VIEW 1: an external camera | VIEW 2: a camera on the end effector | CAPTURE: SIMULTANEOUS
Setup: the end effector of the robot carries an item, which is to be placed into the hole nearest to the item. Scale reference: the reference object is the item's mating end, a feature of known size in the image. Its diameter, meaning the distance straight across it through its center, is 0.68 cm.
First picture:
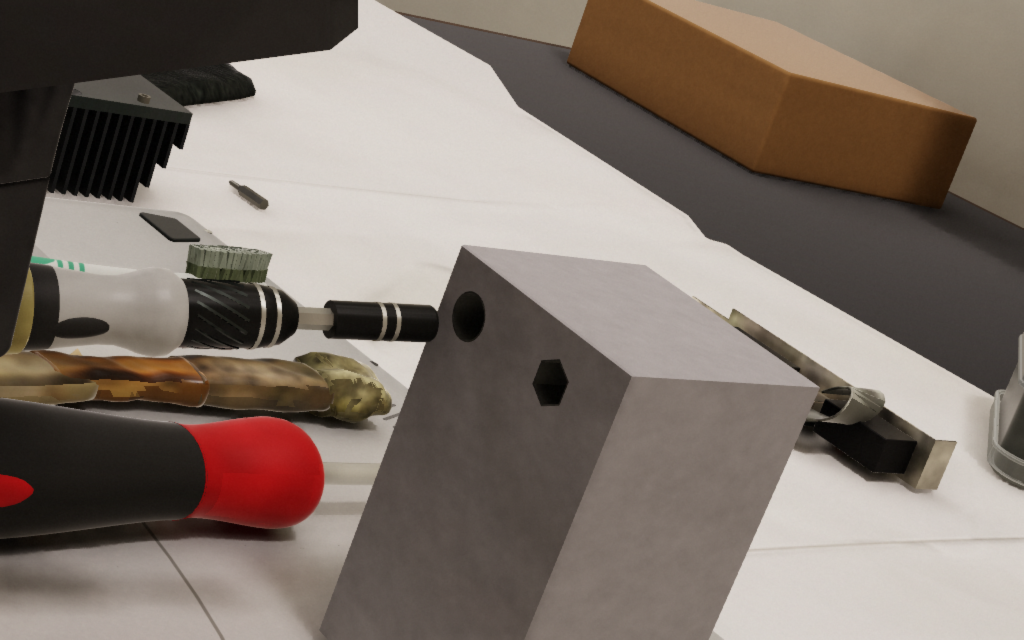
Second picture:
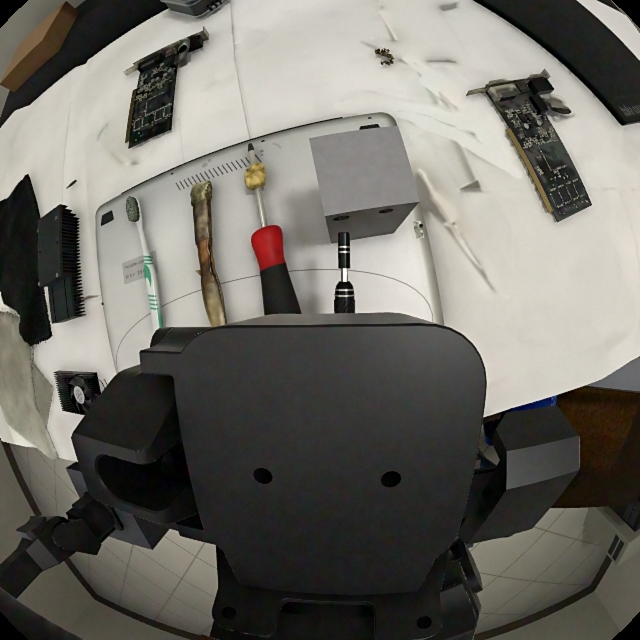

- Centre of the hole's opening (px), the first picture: [468, 316]
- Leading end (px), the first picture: [430, 323]
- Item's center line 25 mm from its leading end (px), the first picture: [299, 318]
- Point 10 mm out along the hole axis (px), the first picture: [424, 313]
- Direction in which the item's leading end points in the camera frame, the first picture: [0.86, 0.04, 0.50]
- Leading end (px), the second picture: [343, 232]
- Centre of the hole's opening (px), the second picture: [341, 218]
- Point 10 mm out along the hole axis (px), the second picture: [344, 235]
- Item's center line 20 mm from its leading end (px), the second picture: [344, 269]
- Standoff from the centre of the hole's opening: 7.7 mm
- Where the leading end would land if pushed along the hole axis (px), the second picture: [341, 219]
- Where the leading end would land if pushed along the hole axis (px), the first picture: [464, 326]

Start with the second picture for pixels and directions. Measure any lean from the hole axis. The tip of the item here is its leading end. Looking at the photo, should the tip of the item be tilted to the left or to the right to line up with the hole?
To the left.

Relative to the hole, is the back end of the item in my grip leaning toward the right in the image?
No

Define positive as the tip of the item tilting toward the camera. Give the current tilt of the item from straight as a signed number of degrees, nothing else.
6

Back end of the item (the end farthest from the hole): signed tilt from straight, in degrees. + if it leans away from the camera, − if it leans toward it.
6°

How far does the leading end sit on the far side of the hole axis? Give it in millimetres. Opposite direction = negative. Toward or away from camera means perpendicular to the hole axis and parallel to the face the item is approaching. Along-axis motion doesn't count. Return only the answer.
2.0

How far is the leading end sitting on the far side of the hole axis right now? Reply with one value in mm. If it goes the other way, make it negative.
2.0

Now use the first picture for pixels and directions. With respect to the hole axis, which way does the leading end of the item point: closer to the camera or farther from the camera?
Closer
